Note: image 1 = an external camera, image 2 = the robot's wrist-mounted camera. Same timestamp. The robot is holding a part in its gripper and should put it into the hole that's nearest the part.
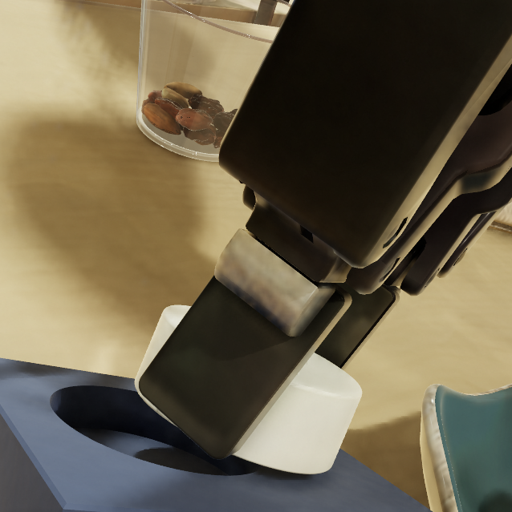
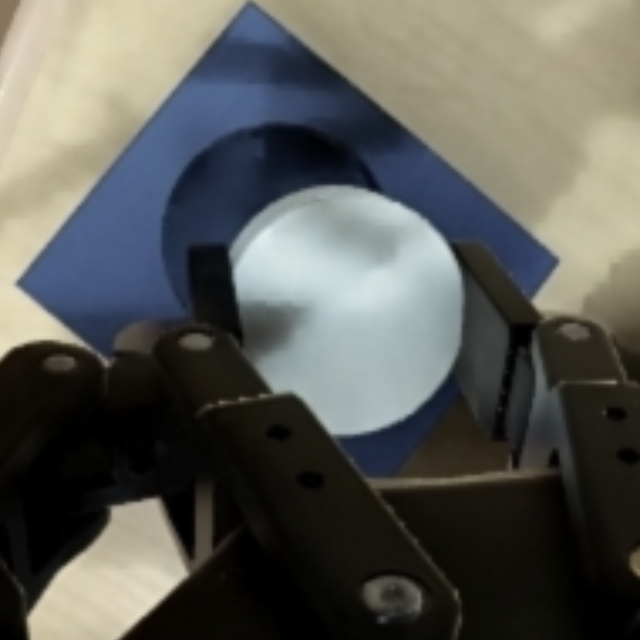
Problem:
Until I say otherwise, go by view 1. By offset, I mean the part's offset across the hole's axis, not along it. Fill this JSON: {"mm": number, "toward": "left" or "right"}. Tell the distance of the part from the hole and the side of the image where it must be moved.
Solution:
{"mm": 14.3, "toward": "left"}
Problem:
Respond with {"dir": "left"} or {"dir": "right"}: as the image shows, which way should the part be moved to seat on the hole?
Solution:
{"dir": "left"}
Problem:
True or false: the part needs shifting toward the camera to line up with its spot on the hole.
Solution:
True
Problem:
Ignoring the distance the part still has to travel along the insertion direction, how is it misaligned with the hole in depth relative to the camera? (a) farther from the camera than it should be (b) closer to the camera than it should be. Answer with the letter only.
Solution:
a
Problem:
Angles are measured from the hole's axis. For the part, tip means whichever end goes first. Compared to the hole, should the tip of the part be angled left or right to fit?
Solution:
Right.
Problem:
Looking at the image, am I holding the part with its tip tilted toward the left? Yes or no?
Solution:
Yes
